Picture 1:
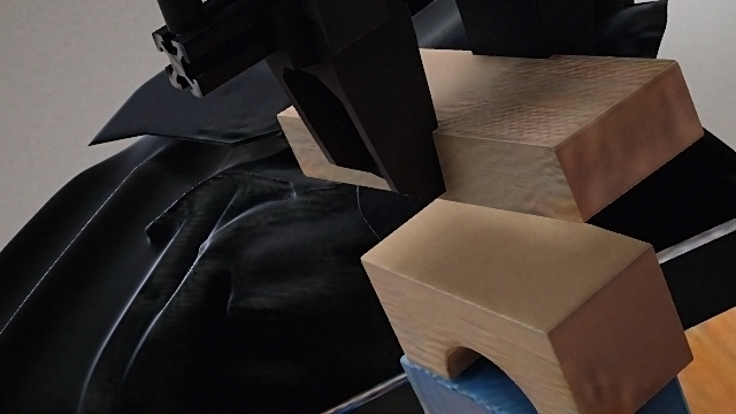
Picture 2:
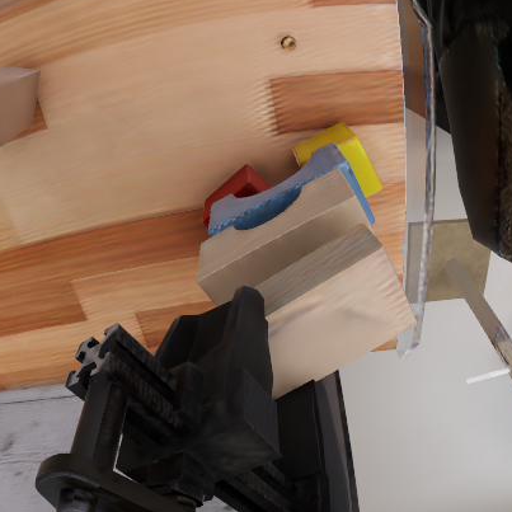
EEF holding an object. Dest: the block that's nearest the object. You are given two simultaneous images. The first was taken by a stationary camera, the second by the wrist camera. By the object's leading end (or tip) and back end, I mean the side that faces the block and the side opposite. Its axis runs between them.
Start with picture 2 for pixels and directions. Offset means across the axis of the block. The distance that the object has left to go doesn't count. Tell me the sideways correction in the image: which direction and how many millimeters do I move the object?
Right, 17 mm
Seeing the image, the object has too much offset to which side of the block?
The left
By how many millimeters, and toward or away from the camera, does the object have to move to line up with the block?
3 mm toward the camera.
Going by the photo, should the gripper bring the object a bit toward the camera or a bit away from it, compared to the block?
A bit toward the camera, 3 mm.
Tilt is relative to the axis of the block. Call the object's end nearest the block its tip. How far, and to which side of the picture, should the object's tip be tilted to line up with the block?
8° to the right
